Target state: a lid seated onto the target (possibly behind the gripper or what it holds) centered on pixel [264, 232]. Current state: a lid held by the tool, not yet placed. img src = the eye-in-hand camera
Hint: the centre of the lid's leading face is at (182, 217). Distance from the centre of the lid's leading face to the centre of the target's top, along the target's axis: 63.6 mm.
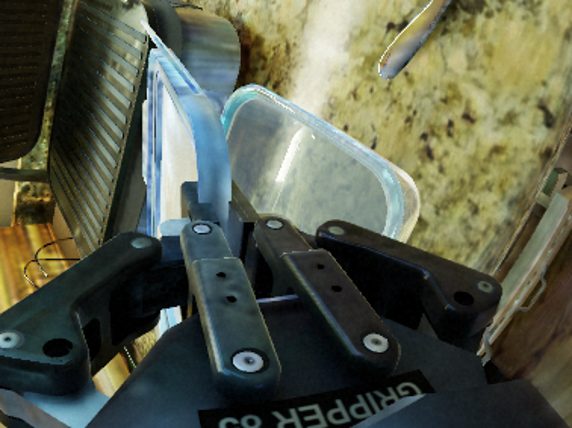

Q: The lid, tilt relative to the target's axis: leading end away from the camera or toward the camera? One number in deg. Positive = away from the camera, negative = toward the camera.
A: -23.4
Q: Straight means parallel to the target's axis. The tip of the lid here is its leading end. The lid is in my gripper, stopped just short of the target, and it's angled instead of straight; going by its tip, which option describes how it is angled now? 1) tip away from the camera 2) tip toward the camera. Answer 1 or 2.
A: 2
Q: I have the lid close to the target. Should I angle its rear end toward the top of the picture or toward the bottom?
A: Bottom
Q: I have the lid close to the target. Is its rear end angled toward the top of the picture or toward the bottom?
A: Top
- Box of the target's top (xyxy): [174, 71, 419, 402]
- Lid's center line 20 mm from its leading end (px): (146, 219)
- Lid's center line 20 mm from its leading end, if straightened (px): (151, 219)
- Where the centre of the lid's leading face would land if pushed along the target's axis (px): (263, 211)
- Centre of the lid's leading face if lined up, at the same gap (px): (182, 242)
